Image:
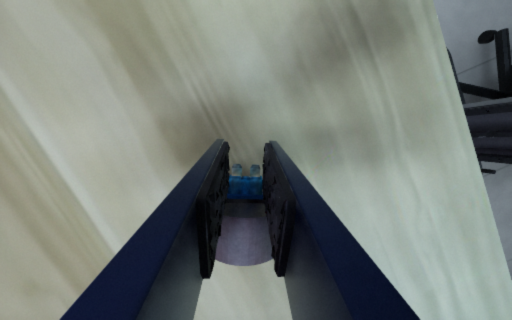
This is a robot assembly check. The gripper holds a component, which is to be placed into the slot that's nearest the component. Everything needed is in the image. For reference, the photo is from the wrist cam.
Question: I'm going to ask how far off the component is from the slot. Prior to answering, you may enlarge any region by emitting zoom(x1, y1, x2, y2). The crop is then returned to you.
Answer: zoom(200, 130, 300, 230)
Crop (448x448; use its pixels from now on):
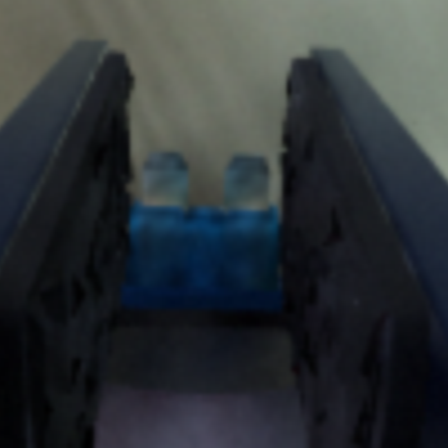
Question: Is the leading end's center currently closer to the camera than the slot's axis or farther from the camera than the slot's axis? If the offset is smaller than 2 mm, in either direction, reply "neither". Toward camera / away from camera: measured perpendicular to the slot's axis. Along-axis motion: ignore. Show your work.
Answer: Leading end at x=202, y=297, slot at x=204, y=311
Gap along the axis ≈ 1.7 mm
Pushed straight in, it lands at x=202, y=311
Its miss has a component of 0.2 px closer to the camera
Scale that way ≈ 2.9 px/mm
Offset = 0.2 / 2.9 = 0.1 mm
Answer: neither
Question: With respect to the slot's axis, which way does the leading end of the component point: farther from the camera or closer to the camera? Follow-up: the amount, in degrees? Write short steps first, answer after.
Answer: If it were straight, the component would be seen about 71° from end-on
It's seen about 57° from end-on
Its tail end leans 71 - 57 = 14° closer to the camera, so its leading end points farther from the camera
Answer: 14 degrees farther
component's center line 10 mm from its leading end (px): x=205, y=223
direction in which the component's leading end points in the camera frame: [-0.05, 0.93, 0.36]
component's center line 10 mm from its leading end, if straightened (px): x=205, y=216
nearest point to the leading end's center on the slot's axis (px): x=204, y=297
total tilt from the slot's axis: 14 degrees
